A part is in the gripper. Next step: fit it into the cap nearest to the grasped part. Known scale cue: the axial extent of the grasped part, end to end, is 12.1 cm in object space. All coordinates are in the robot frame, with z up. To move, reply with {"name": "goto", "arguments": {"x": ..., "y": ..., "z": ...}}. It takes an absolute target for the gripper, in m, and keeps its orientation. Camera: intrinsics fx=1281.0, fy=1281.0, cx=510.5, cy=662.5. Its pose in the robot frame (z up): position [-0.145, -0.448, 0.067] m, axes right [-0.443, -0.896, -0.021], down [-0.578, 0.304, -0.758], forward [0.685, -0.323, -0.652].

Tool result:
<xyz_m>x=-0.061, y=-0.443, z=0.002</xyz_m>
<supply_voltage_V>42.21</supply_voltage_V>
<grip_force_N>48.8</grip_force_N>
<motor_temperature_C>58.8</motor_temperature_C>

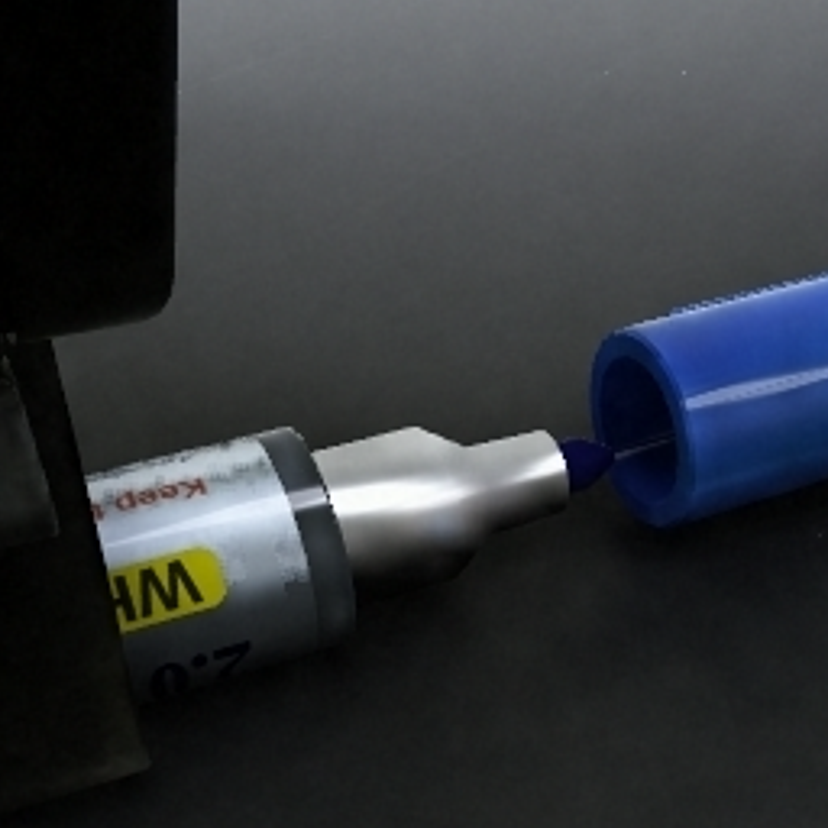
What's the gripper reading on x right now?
-0.061

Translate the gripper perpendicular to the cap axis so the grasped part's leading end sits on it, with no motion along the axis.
{"name": "goto", "arguments": {"x": -0.061, "y": -0.443, "z": 0.004}}

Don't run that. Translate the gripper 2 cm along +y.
{"name": "goto", "arguments": {"x": -0.061, "y": -0.423, "z": 0.002}}

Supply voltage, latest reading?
42.21 V
